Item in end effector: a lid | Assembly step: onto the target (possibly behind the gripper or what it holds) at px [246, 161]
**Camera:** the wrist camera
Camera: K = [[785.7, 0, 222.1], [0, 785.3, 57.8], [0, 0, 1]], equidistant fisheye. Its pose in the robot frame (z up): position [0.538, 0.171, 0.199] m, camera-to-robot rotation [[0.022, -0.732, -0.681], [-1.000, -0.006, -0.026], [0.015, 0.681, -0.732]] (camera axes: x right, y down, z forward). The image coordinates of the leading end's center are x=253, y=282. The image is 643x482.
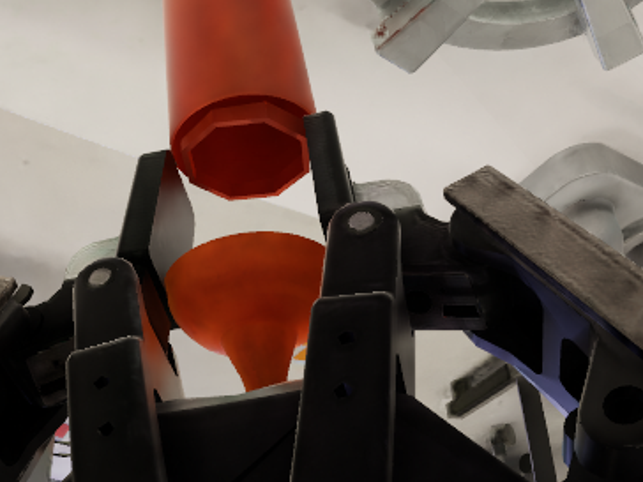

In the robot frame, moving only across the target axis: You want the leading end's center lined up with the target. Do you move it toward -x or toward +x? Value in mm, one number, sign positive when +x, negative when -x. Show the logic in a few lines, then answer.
Move to the right ≈ -0.2 mm, along [0.07, -1.00, 0.00]
Move further from the camera ≈ -0.8 mm, along [-1.00, -0.07, 0.00]
x: -0.2 × 0.07 + -0.8 × -1.0 = 0.8 mm
So: 0.8

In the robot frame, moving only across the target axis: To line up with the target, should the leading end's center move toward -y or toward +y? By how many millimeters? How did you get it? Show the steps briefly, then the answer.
Move to the right ≈ -0.2 mm, along [0.07, -1.00, 0.00]
Move further from the camera ≈ -0.8 mm, along [-1.00, -0.07, 0.00]
y: -0.2 × -1.0 + -0.8 × -0.07 = 0.3 mm
So: +y, 0.3 mm

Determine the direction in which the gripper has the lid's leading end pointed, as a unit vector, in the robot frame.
[-0.05, 0.02, -1.00]

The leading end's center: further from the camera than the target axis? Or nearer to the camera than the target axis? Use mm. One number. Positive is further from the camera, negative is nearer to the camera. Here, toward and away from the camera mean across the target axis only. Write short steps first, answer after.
Leading end at x=253, y=282, target at x=246, y=161
Gap along the axis ≈ 30.6 mm
Pushed straight on, it lands at x=247, y=164
Its miss has a component of 2.2 px further from the camera
Scale that way ≈ 2.85 px/mm
Offset = 2.2 / 2.85 = 0.8 mm
So: 0.8

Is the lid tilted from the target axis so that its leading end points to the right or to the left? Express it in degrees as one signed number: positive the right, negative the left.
-1

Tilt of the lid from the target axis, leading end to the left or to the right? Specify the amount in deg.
Left, 1 degree

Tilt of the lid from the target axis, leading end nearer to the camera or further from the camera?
Further

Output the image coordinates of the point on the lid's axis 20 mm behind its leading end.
x=259, y=371

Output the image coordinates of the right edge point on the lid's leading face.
x=341, y=275

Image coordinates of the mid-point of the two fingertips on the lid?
x=244, y=165

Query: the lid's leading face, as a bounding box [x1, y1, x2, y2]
[163, 229, 342, 327]

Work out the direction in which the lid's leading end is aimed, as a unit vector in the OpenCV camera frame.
[-0.04, -0.64, 0.77]

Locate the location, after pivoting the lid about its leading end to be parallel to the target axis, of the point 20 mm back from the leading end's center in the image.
x=257, y=374
